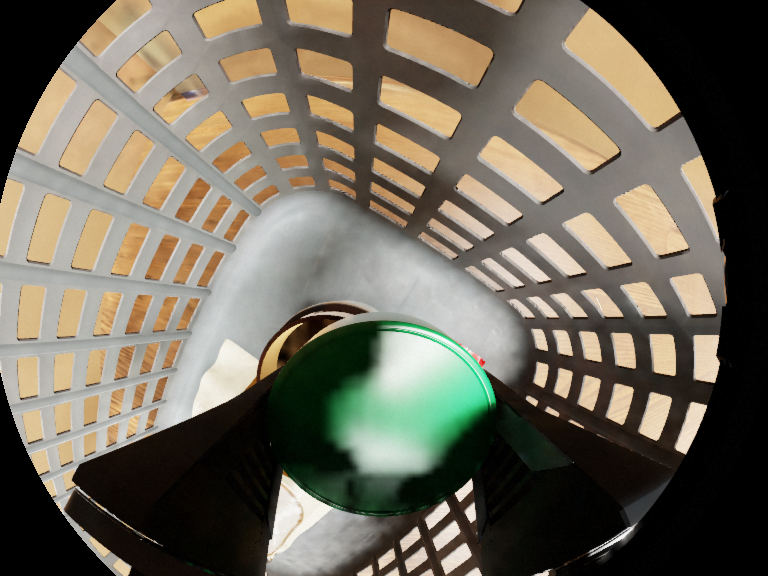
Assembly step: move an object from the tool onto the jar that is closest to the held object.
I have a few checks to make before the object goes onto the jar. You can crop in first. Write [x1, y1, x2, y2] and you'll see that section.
[150, 160, 550, 560]
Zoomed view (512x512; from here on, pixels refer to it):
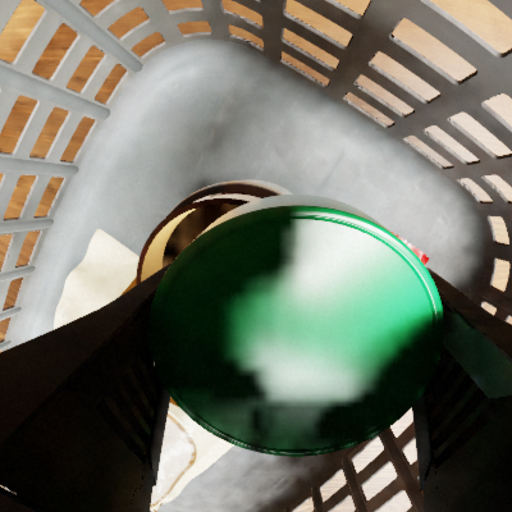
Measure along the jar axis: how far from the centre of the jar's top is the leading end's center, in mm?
10.4 mm
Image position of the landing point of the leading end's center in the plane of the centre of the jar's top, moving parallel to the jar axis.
(295, 304)
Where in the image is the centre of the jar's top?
(227, 296)
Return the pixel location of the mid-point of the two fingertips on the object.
(295, 288)
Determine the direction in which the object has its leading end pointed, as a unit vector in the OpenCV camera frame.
[-0.03, 0.00, 1.00]
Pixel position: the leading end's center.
(296, 318)
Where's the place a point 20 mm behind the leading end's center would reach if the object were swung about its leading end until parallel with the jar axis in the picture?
(298, 355)
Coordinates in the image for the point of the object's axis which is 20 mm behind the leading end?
(297, 356)
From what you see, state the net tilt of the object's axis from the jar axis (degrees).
1°
